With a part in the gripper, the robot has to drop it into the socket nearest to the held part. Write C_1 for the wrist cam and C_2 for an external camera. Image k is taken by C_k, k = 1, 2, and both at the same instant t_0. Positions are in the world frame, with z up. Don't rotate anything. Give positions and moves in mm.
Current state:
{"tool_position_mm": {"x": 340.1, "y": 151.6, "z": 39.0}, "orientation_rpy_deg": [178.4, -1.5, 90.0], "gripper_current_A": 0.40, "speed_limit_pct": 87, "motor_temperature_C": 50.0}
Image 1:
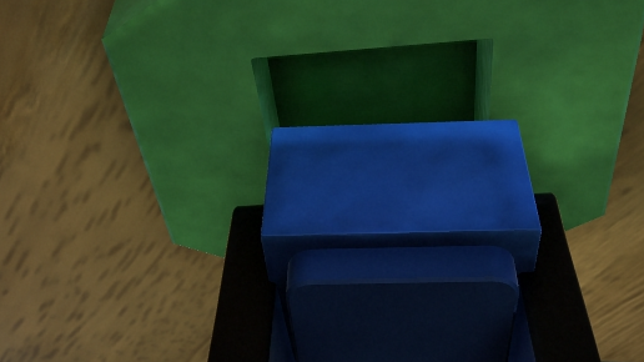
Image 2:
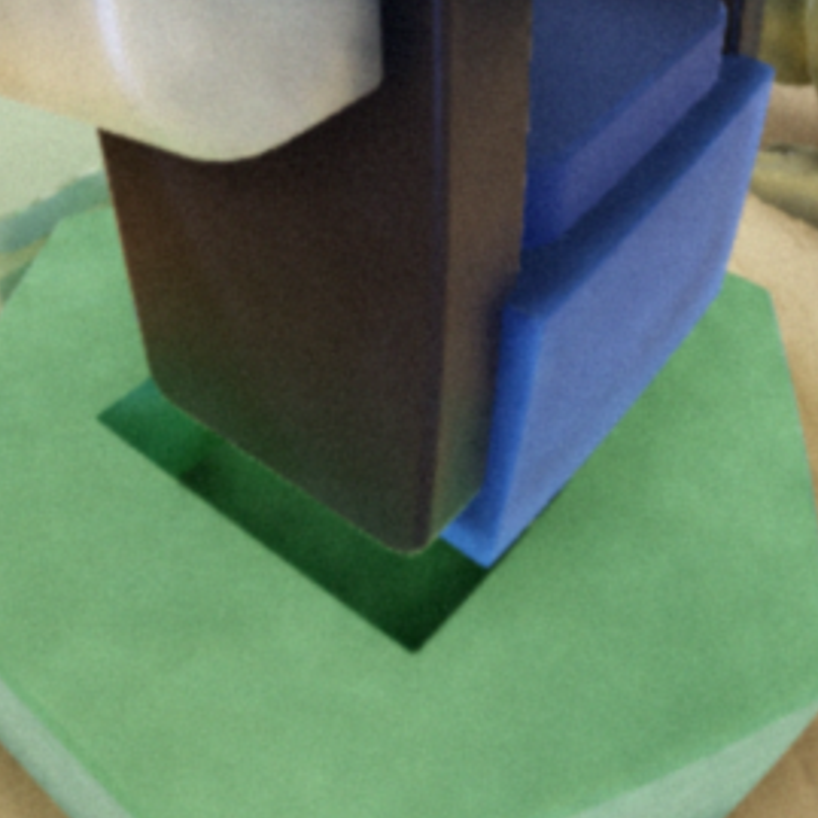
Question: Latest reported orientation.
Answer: [178.4, -1.5, 90.0]

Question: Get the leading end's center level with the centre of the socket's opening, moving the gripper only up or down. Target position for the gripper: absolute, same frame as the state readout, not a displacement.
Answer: {"x": 340.1, "y": 151.6, "z": 28.3}
